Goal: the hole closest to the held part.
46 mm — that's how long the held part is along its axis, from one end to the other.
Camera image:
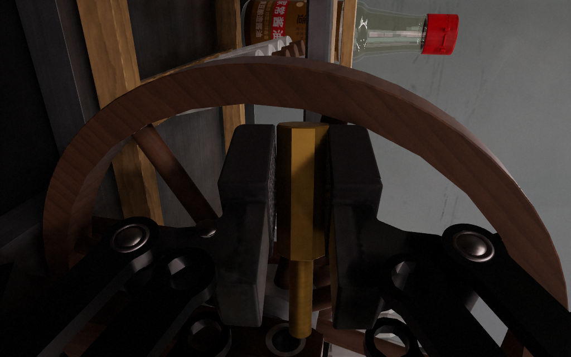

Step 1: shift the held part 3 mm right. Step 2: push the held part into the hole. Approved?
Not yet. That move goes the wrong way. Tilt the held part's tail end 12 degrees to the near side, pivoting on its leading end. Shift the held part 3 mm left. Then push it straight in.
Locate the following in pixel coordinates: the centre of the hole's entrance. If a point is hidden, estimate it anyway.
(285, 339)
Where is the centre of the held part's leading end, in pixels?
(300, 334)
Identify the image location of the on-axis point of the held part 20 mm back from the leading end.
(301, 250)
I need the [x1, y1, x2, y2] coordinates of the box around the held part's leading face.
[288, 327, 311, 341]
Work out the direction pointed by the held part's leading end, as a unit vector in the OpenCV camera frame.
[0.00, 0.97, 0.25]
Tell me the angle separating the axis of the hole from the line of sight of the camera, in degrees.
41
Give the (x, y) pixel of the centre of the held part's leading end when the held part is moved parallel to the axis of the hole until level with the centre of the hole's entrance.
(300, 340)
